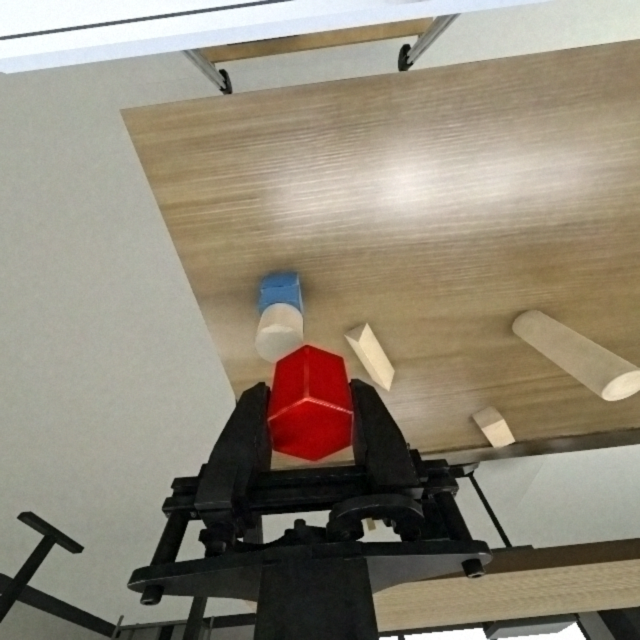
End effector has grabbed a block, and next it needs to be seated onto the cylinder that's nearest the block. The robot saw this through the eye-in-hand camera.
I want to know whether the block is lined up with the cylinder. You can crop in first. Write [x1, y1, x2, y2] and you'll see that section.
[220, 290, 430, 500]
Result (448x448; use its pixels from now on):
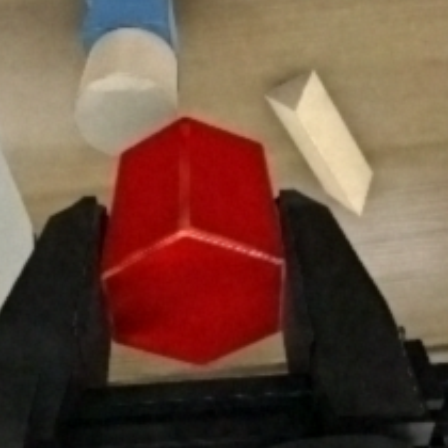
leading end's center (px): (193, 179)
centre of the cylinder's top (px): (124, 118)
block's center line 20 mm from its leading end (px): (193, 233)
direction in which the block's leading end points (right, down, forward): [-0.04, -0.46, 0.89]
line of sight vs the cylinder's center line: 36 degrees
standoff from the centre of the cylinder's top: 13.8 mm
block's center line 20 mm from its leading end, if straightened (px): (194, 236)
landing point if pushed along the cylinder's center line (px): (192, 147)
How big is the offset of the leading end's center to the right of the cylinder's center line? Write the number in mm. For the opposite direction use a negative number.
20.2
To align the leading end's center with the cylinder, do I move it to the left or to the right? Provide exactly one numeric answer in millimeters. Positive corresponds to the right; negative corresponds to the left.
-20.2
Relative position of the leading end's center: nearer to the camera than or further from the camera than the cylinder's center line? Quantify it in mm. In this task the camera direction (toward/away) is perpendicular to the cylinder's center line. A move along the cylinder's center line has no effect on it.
further, 9.1 mm
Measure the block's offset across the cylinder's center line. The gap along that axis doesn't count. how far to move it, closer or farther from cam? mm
closer, 9.1 mm
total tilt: 3 degrees
